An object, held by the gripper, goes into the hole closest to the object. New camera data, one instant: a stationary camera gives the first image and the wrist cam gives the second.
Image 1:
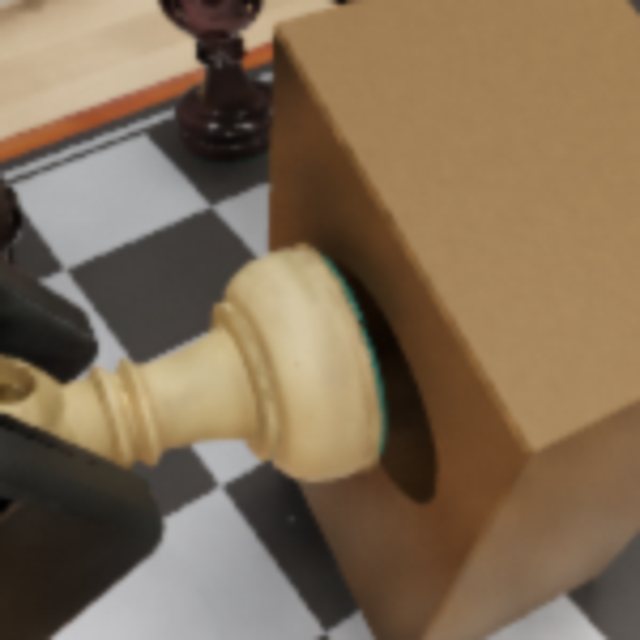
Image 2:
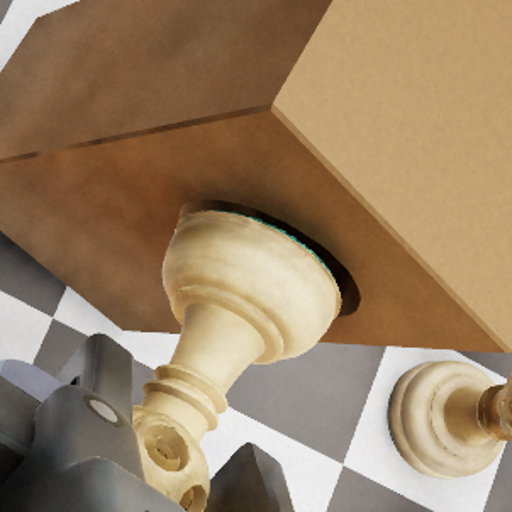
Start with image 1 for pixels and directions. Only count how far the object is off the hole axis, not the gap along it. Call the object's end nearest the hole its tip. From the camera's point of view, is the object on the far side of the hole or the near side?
The near side
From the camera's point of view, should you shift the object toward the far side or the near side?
The far side
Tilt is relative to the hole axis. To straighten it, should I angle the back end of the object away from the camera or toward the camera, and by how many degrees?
Away from the camera, 4 degrees
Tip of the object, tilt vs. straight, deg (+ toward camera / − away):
-4°
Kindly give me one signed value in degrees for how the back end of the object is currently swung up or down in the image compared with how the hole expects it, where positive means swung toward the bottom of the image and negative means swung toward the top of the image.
-5°
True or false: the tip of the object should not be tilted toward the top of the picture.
False
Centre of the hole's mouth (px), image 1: [373, 382]
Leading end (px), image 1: [337, 355]
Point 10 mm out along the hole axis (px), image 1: [301, 413]
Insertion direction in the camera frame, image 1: [0.86, -0.33, 0.40]
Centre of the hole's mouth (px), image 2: [267, 261]
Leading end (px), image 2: [258, 266]
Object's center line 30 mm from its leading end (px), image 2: [173, 420]
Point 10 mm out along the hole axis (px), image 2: [239, 311]
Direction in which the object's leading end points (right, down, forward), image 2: [0.48, -0.80, 0.37]
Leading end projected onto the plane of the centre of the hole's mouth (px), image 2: [268, 247]
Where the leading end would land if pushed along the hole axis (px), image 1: [363, 344]
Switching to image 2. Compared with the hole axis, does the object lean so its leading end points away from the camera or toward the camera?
Away
